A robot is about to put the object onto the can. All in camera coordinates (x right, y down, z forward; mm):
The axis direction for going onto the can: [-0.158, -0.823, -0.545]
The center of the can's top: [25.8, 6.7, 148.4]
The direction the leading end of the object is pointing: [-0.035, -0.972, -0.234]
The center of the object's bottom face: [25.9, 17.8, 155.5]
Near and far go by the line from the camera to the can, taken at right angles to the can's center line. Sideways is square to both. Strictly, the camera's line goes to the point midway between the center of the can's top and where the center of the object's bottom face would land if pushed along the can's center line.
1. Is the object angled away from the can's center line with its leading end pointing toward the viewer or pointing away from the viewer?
away

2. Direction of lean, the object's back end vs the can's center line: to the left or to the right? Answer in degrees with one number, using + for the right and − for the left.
-5

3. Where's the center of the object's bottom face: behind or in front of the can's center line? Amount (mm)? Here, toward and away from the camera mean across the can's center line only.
in front, 0.3 mm

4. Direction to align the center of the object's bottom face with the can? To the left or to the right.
right
